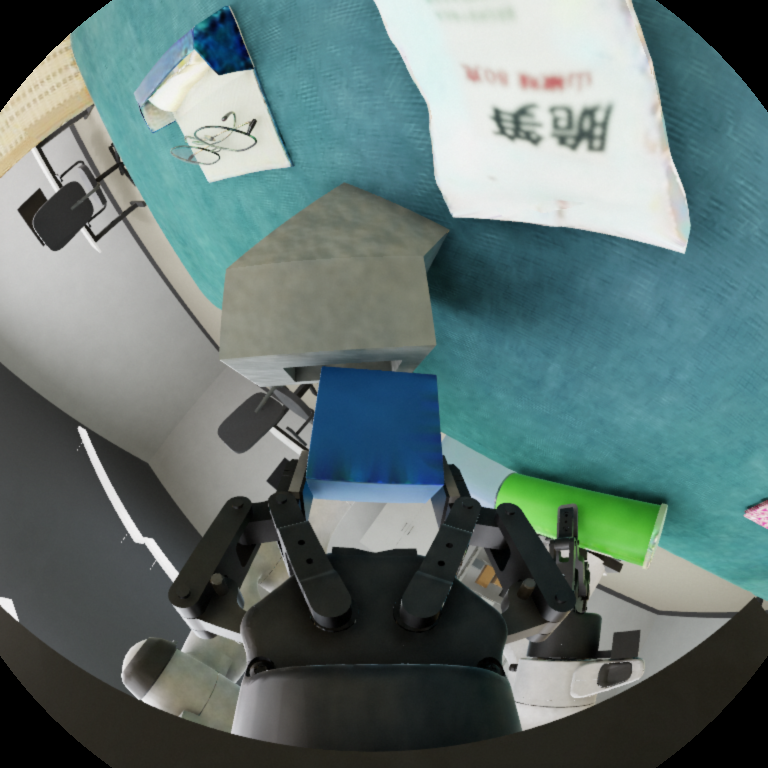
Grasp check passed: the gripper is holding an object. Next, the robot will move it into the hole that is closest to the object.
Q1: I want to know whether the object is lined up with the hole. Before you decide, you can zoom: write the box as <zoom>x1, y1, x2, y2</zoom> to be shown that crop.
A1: <zoom>210, 210, 590, 590</zoom>
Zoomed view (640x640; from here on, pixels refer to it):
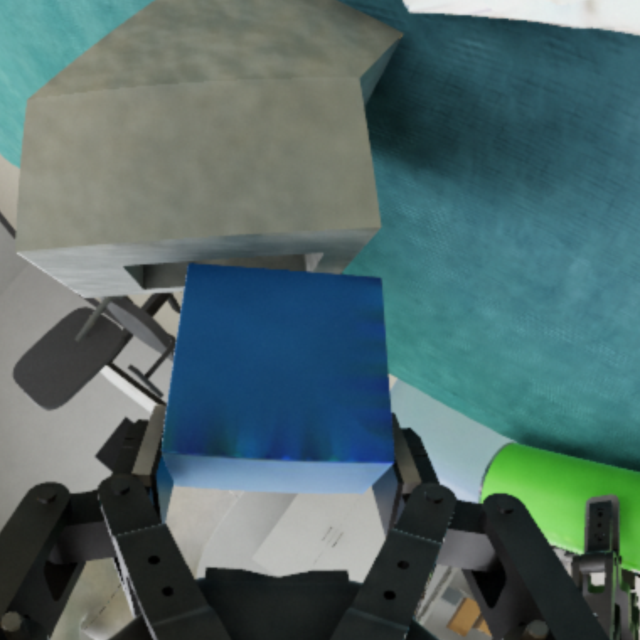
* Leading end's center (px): [281, 301]
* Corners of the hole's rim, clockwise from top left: [122, 265], [324, 252], [308, 278], [143, 289]
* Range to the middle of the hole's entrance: 20.3 cm
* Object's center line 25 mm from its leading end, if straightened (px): [287, 373]
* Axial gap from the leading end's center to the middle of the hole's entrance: 14.0 mm
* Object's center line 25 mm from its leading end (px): [279, 365]
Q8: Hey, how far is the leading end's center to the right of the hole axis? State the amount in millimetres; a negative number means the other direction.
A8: 19.4
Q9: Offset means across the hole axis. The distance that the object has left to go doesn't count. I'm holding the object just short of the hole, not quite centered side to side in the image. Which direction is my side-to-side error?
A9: Rightward.
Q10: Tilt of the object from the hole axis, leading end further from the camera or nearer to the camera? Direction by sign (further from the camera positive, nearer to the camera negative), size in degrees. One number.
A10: 24
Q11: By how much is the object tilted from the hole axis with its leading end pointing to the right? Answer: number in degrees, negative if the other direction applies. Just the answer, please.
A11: 6
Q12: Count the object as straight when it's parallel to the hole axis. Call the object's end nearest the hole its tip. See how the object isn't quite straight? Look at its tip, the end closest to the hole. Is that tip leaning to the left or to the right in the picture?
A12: Right
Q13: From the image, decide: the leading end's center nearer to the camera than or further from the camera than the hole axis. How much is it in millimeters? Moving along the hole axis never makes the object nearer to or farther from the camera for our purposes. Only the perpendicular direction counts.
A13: Unclear from this view: probably between 20.0 mm nearer and 8.0 mm nearer. I'd look again from closer, or from another side.
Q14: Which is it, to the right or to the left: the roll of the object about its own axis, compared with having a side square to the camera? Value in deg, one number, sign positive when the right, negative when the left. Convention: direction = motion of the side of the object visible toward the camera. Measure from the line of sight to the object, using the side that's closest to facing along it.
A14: 5
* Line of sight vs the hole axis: 78°
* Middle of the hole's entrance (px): [224, 272]
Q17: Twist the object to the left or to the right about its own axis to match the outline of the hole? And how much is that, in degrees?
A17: 2° left
